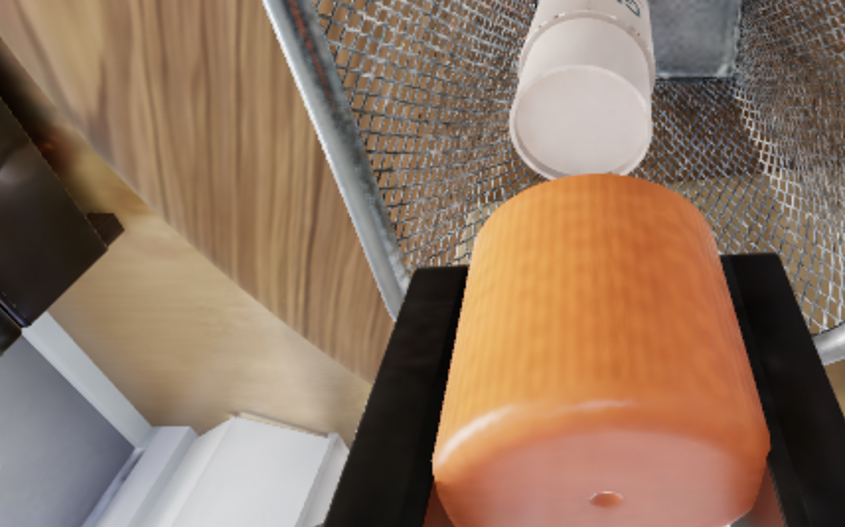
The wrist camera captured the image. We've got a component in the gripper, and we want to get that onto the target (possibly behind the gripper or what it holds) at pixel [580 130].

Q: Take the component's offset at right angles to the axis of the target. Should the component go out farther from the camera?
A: Yes
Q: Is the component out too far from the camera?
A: No
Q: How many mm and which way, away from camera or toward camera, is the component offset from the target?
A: 2 mm toward the camera.
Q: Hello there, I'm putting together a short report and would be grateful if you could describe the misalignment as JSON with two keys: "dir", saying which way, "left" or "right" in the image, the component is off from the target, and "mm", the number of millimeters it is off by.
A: {"dir": "right", "mm": 4}
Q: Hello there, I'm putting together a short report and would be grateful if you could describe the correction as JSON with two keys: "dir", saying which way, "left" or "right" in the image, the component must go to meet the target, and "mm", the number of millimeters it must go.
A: {"dir": "left", "mm": 4}
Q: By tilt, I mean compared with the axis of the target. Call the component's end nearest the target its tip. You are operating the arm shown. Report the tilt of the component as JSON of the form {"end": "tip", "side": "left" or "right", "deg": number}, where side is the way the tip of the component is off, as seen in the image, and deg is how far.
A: {"end": "tip", "side": "left", "deg": 4}
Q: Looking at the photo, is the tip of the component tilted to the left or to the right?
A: To the left.
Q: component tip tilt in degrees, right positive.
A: -4
